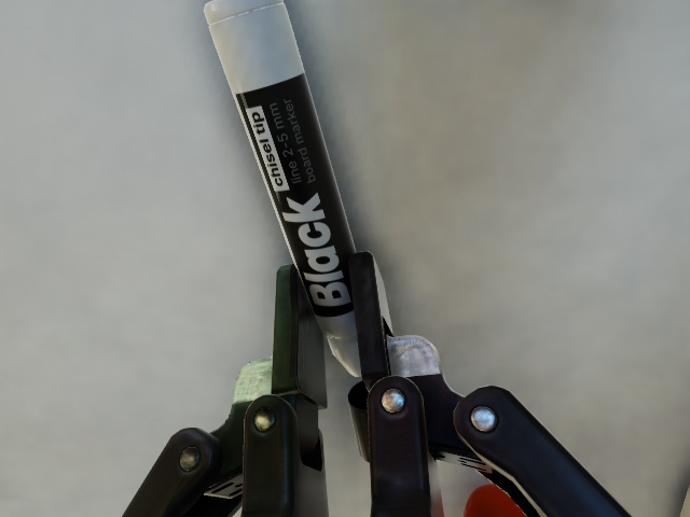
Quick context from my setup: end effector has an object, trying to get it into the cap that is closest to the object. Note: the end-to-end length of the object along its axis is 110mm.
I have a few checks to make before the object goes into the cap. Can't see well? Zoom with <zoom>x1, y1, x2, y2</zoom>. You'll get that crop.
<zoom>240, 210, 490, 460</zoom>
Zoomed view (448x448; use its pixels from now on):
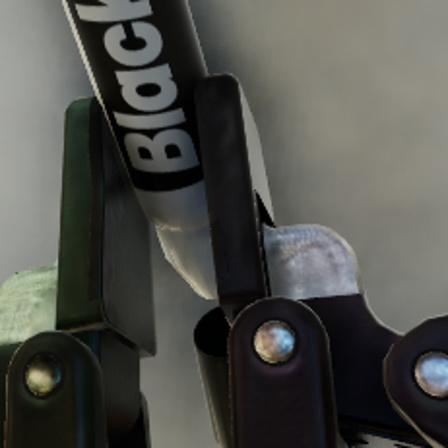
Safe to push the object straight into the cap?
Not yet. Tilt the object's tail end 3° further from the camera, pivoting on its leading end. Then push it straight in.
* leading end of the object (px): (217, 283)
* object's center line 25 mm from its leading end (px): (181, 173)
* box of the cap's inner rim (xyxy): [194, 302, 270, 357]
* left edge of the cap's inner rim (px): (194, 340)
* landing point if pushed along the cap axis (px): (230, 330)
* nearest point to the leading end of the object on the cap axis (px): (218, 282)
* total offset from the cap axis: 0.4 mm
